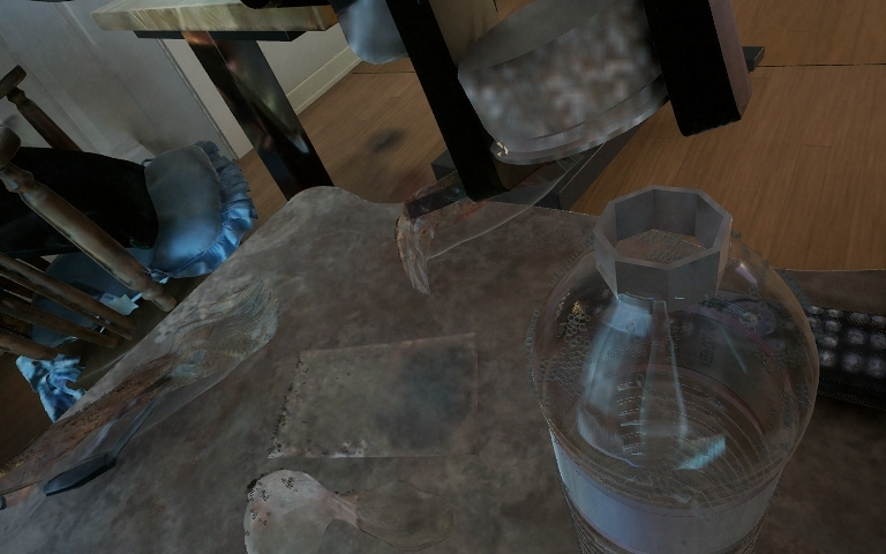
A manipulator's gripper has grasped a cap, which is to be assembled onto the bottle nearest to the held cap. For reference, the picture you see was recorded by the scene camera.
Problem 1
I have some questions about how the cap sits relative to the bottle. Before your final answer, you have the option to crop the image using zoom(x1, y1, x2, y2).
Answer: zoom(336, 0, 886, 550)
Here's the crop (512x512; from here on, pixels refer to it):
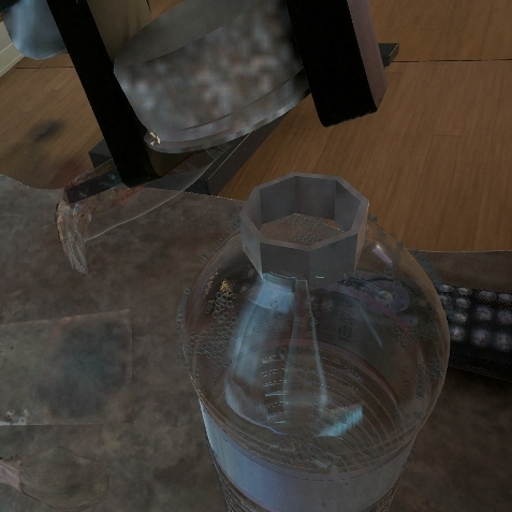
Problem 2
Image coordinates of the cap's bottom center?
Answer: (229, 98)
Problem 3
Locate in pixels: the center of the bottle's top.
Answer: (301, 208)
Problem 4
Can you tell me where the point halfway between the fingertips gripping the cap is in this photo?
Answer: (248, 141)
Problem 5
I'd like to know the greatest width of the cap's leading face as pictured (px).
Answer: 202
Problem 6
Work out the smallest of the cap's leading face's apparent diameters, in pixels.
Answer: 71
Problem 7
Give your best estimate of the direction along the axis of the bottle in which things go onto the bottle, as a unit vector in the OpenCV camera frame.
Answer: [0.28, 0.69, 0.67]
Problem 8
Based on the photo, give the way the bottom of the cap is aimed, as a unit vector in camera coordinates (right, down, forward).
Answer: [0.48, 0.72, 0.51]
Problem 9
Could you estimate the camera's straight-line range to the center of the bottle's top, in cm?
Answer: 10.9 cm
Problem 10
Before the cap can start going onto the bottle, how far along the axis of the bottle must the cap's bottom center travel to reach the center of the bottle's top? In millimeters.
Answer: 30.7 mm
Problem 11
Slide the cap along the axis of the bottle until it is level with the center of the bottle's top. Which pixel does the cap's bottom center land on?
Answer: (244, 234)
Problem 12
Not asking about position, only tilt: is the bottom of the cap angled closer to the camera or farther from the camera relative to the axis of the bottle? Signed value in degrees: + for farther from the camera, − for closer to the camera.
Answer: -5
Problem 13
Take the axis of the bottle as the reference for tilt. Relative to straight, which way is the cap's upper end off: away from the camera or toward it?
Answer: Its upper end is off away from the camera.
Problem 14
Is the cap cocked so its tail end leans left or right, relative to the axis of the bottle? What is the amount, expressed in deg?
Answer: 14° left
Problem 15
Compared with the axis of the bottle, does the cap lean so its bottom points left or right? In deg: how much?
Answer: 14° right
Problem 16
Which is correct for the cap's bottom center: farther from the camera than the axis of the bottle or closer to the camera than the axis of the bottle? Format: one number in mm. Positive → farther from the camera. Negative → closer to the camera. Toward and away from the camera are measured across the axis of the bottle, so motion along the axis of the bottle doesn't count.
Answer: -6.8
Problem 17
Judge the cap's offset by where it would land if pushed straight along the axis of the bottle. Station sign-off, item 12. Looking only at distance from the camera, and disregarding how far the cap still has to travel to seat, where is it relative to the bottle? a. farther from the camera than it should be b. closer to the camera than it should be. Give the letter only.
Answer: b
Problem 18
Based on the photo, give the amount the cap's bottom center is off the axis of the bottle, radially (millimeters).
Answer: 13.2
